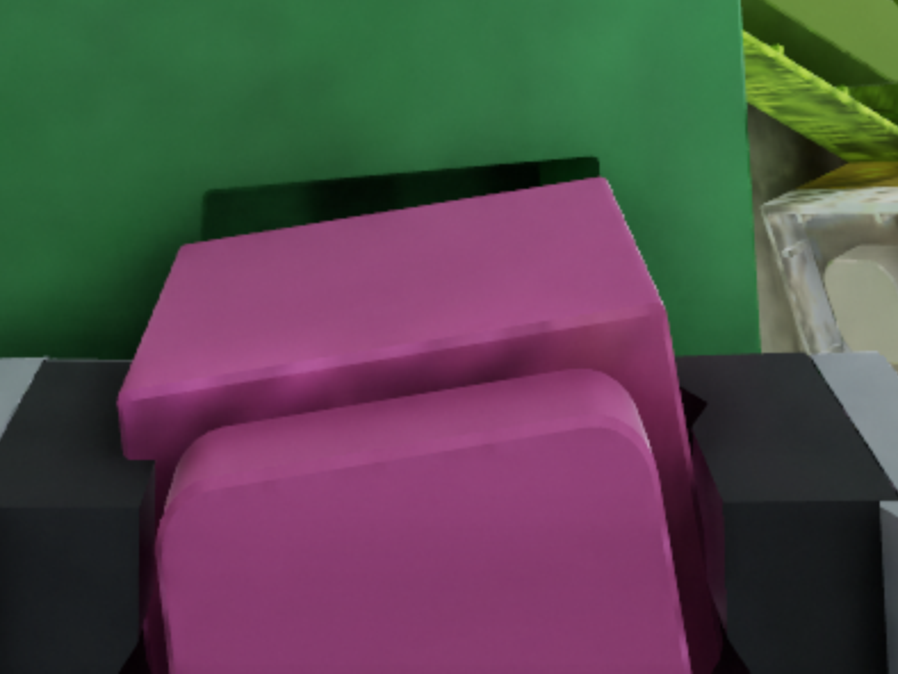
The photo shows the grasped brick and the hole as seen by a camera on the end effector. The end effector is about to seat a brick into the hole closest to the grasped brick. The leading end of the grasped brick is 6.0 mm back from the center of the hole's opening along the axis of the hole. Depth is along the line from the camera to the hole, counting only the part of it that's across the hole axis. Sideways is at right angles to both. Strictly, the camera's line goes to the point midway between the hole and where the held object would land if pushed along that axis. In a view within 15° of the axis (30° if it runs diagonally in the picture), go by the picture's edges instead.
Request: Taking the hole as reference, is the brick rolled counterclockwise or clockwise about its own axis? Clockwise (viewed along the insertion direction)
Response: Counterclockwise
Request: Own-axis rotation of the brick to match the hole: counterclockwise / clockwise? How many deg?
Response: Clockwise, 9 degrees
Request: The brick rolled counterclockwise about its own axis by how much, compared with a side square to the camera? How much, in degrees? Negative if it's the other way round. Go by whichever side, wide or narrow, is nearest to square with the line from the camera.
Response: 7
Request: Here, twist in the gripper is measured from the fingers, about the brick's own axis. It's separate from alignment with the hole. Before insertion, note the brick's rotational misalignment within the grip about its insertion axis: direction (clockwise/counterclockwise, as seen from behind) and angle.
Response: Counterclockwise, 8°
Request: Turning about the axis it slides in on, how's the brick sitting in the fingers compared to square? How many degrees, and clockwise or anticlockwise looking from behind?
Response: 8 degrees anticlockwise
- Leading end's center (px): (426, 440)
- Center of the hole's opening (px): (410, 399)
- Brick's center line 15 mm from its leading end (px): (432, 599)
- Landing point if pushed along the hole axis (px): (406, 398)
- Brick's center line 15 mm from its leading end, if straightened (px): (493, 577)
